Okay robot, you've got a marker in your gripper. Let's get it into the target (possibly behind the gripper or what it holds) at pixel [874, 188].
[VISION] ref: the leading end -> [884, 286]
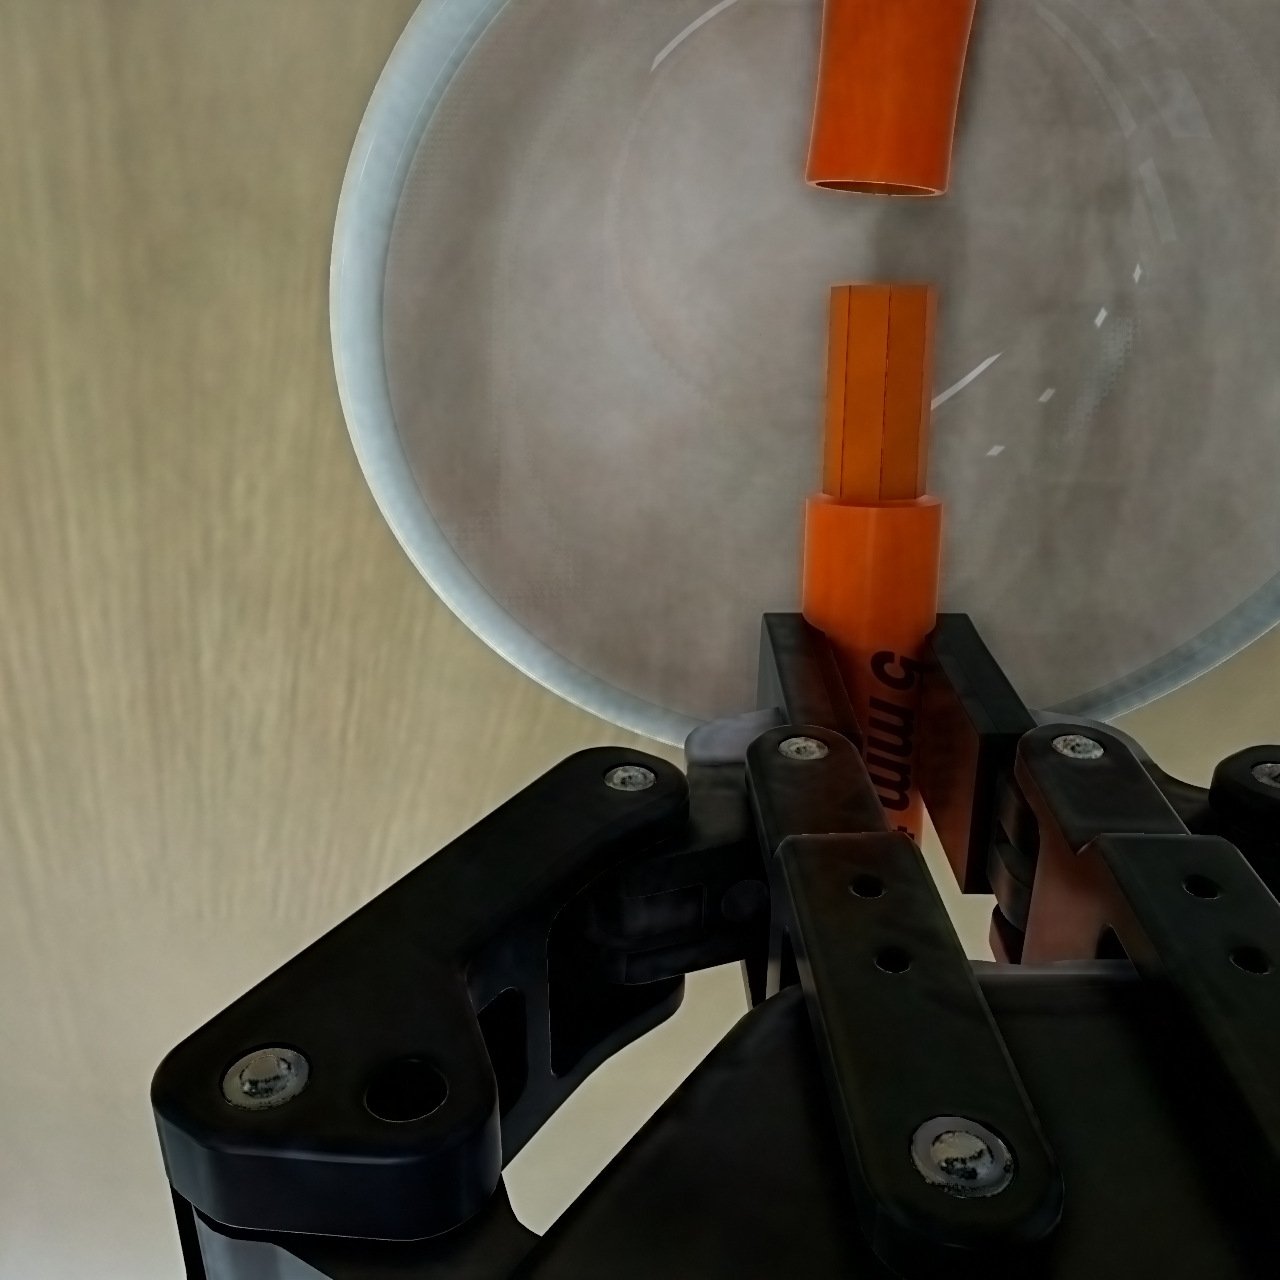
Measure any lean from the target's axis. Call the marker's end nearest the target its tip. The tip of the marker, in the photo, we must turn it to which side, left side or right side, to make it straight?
right

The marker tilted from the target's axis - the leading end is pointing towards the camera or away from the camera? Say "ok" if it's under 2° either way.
ok

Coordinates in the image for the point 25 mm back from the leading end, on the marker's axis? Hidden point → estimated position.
[874, 483]

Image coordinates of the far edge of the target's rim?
[874, 193]

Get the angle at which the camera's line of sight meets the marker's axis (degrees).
87.8

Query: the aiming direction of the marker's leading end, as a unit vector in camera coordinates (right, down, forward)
[0.00, -0.97, -0.24]

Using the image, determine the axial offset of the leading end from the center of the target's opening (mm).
11.7

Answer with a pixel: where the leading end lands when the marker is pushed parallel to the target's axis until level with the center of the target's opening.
[897, 189]

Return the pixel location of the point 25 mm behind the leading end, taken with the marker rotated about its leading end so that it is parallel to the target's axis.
[858, 481]

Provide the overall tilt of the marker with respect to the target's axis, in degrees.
5.1
